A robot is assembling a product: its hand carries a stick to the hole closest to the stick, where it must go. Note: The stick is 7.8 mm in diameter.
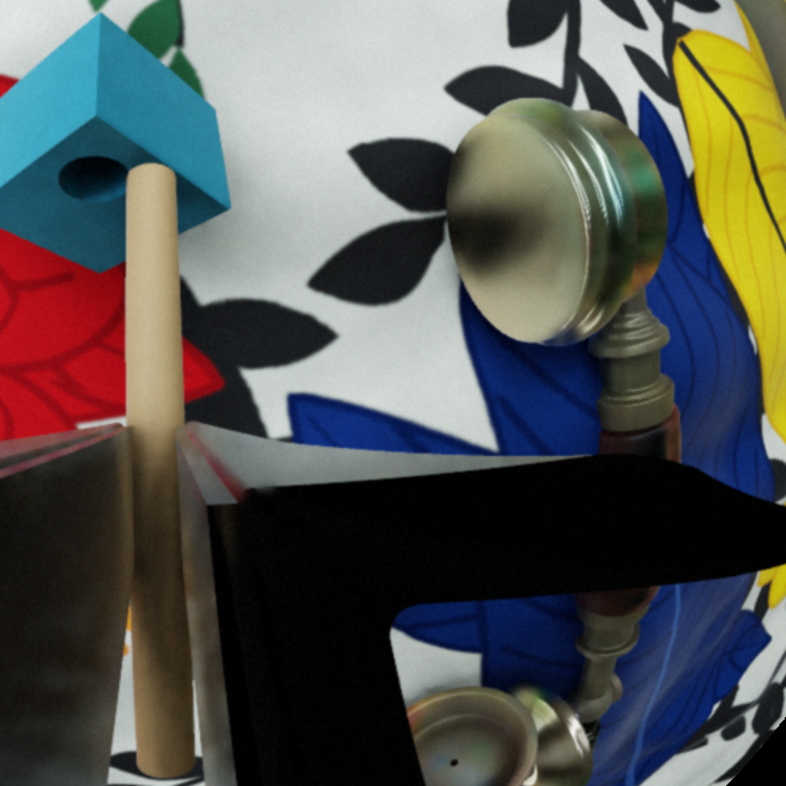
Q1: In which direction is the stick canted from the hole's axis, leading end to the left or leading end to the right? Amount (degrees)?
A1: 2 degrees right

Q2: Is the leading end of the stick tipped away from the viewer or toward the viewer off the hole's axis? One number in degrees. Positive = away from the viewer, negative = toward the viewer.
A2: -6

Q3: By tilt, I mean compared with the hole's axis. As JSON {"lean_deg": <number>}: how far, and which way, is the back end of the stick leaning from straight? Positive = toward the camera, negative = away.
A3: {"lean_deg": -6}

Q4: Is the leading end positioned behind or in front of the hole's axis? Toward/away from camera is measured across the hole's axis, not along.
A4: in front

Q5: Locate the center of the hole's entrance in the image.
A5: [95, 180]

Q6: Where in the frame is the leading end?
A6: [151, 174]

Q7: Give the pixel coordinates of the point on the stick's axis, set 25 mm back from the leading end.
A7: [153, 327]

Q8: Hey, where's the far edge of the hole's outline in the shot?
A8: [96, 202]

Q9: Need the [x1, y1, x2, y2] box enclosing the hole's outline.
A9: [57, 156, 132, 201]

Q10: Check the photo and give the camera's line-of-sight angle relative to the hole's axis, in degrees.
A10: 52

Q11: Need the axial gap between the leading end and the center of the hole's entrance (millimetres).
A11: 2

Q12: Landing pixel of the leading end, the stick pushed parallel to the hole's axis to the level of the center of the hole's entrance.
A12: [150, 165]
